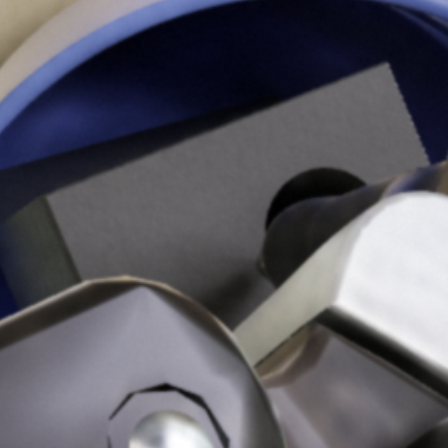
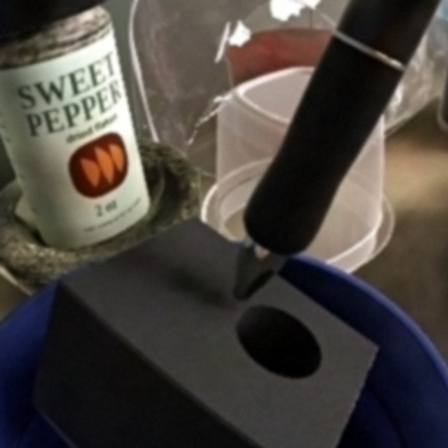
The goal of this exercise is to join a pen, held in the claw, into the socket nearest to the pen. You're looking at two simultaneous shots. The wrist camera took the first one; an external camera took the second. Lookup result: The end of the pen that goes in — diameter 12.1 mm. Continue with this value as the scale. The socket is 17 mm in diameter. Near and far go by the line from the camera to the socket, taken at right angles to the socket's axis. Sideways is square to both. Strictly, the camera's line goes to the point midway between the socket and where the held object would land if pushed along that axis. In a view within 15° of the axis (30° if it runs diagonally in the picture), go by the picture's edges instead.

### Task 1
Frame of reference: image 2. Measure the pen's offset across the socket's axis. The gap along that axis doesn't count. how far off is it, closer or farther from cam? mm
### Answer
farther, 0.9 mm
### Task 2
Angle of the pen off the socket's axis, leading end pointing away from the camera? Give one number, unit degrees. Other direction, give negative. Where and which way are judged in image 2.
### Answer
1
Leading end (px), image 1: [266, 264]
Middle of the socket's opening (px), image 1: [328, 234]
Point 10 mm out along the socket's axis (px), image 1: [360, 224]
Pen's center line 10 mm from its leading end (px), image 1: [294, 258]
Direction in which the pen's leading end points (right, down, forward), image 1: [-0.39, 0.11, 0.91]
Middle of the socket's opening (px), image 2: [279, 340]
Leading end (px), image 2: [239, 296]
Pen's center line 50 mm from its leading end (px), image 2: [381, 27]
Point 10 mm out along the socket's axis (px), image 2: [307, 301]
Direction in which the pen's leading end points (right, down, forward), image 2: [-0.38, 0.80, 0.46]
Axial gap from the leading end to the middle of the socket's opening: 2.6 mm
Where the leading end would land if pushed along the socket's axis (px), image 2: [233, 306]
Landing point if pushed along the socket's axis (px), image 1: [259, 266]
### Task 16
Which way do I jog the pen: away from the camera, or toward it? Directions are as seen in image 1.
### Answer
away
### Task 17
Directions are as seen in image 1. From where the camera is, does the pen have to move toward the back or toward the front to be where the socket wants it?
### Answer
back
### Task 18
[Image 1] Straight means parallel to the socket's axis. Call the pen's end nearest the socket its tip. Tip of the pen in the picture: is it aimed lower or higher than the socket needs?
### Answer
higher
